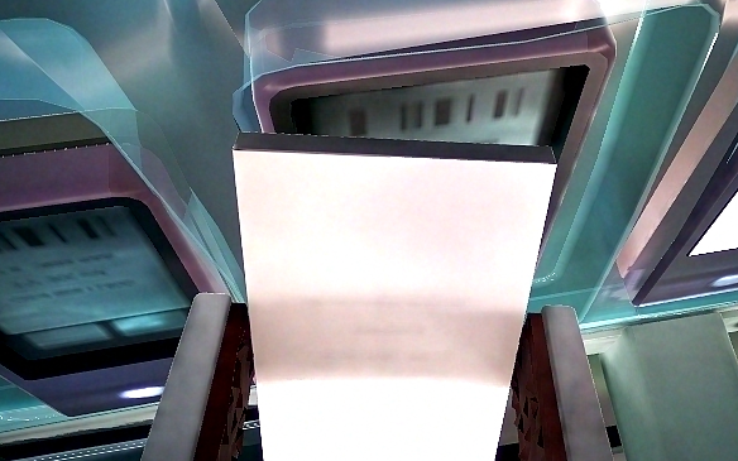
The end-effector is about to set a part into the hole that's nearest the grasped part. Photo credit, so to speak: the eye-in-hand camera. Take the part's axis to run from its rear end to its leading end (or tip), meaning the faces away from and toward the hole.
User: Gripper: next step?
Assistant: Tilt the part's rear end 6° right and 25° farther from the camera, pivoting on its leading end. Twist it 5° counterclockwise, as seen from its rear end. Shift the part 11.4 mm right and 4.5 mm farther from the camera. Then push it straight in.
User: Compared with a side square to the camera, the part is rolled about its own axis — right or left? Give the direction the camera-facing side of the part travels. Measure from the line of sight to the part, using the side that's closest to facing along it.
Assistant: right
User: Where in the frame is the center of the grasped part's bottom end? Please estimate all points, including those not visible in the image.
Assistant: [387, 318]
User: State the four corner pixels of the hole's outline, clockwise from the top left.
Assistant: [285, 98], [594, 62], [523, 266], [328, 297]
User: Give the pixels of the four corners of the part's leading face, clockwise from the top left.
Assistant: [238, 130], [551, 145], [490, 446], [267, 445]
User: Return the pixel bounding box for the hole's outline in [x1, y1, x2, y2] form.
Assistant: [285, 62, 594, 297]
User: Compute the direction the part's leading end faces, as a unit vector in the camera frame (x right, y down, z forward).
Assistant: [-0.05, -0.59, 0.80]
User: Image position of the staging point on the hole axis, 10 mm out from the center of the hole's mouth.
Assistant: [445, 253]
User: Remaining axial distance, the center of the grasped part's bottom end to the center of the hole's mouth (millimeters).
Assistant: 21.4 mm
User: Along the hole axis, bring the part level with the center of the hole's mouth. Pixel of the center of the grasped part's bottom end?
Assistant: [369, 203]
